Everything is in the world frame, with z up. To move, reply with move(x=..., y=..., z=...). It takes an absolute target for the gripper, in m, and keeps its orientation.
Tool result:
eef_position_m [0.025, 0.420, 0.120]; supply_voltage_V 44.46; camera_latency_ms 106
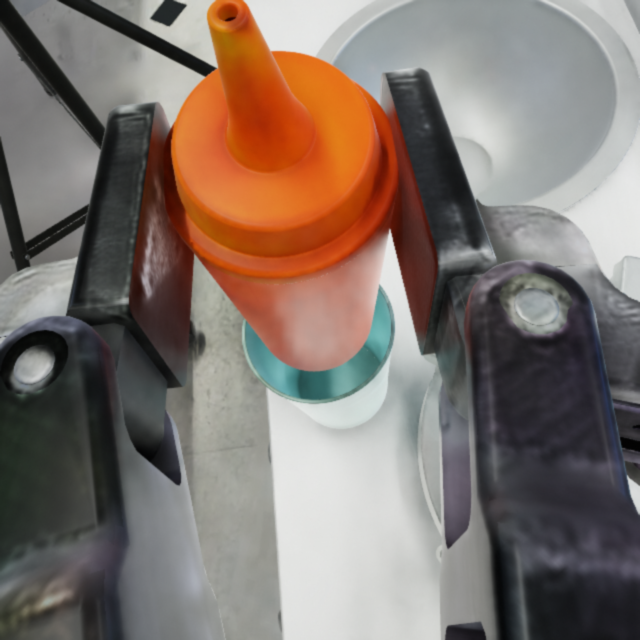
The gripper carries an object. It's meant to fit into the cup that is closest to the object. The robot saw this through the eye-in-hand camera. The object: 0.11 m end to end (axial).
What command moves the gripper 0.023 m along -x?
move(x=0.002, y=0.420, z=0.120)
